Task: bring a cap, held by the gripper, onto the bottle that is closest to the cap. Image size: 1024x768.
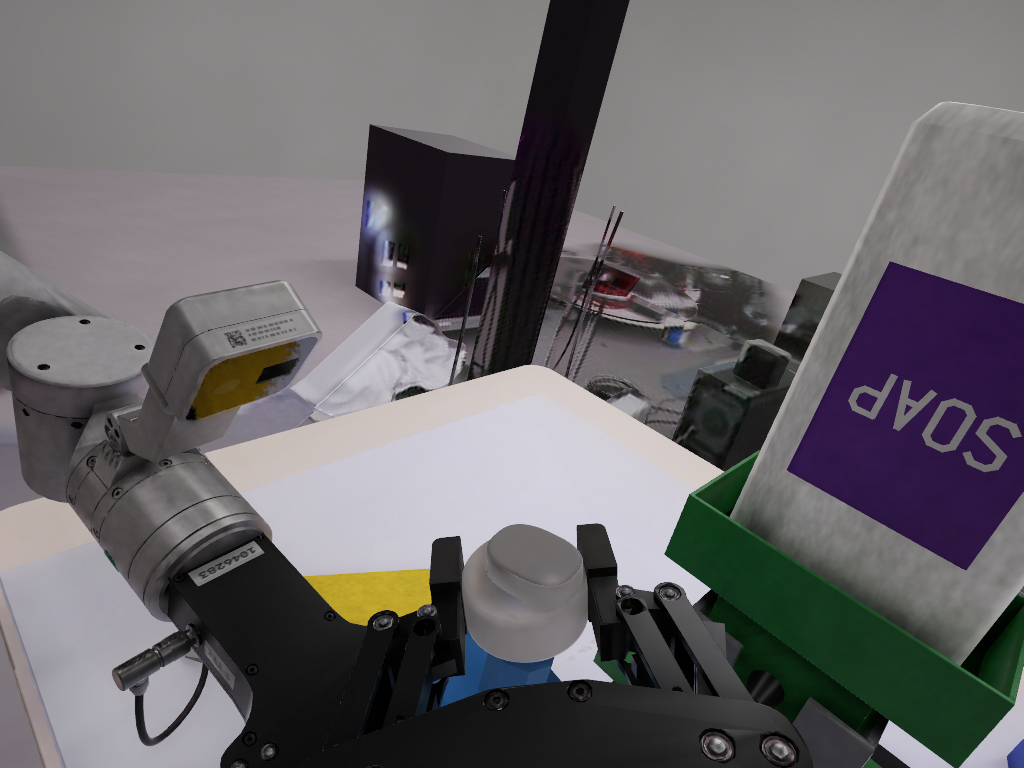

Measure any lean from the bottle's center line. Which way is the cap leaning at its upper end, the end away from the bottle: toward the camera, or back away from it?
Toward the camera
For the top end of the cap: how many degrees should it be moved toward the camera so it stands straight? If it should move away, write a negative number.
-5°
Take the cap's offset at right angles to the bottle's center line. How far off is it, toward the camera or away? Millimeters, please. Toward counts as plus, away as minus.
-5.9 mm
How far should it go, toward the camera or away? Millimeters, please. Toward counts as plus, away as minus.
+5.9 mm
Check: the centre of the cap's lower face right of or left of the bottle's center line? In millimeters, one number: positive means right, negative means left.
-2.1
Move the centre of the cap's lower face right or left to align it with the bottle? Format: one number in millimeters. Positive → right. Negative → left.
2.1
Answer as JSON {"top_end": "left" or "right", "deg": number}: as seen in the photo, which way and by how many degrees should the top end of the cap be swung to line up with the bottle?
{"top_end": "right", "deg": 15}
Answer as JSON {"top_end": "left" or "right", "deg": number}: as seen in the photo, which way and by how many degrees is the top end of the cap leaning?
{"top_end": "left", "deg": 15}
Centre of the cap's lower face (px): (526, 610)
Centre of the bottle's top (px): (525, 642)
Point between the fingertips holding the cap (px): (521, 564)
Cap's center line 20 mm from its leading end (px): (522, 555)
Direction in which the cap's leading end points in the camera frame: [0.07, 0.88, 0.47]
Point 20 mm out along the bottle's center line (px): (541, 588)
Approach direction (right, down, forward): [-0.20, 0.87, 0.44]
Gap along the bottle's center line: 5.1 mm
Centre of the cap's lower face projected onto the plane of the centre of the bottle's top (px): (522, 622)
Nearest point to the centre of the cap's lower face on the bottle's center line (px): (529, 629)
